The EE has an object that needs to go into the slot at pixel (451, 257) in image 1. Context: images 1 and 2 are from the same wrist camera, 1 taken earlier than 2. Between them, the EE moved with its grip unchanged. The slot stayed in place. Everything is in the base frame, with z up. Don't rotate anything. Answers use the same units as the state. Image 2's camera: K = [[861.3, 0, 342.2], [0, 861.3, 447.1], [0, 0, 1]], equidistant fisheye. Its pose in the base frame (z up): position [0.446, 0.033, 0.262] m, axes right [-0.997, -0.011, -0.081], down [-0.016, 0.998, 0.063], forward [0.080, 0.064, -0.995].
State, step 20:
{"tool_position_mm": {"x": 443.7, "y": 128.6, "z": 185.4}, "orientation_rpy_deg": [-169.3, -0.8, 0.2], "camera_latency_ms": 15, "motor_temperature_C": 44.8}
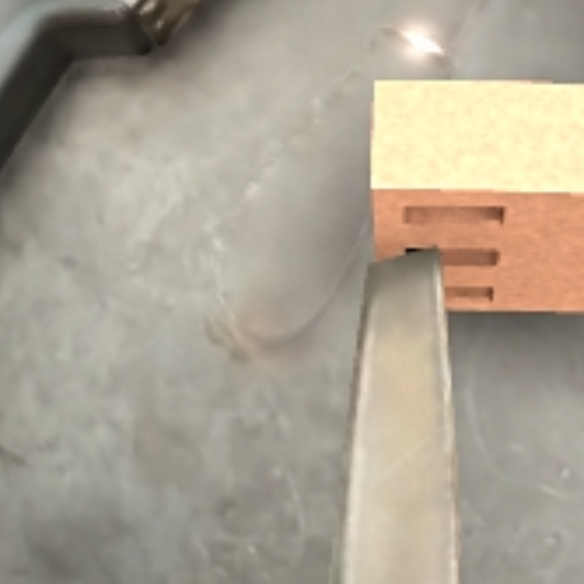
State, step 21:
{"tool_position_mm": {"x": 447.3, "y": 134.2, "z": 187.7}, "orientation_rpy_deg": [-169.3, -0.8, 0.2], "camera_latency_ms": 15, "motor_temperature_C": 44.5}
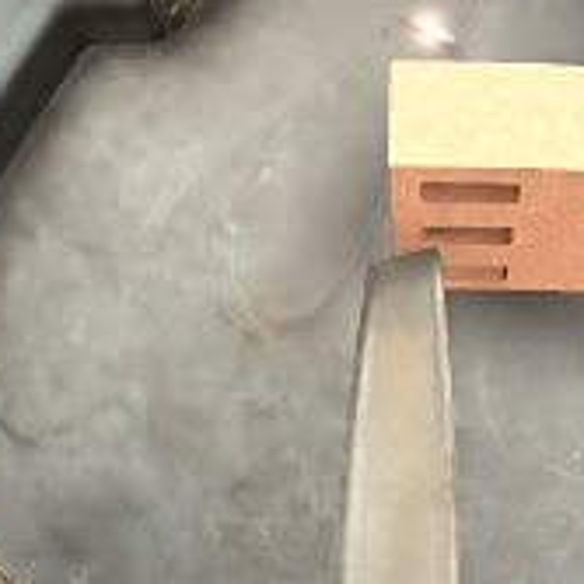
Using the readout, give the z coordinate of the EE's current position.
187.7 mm
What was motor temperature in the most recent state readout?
44.5 C
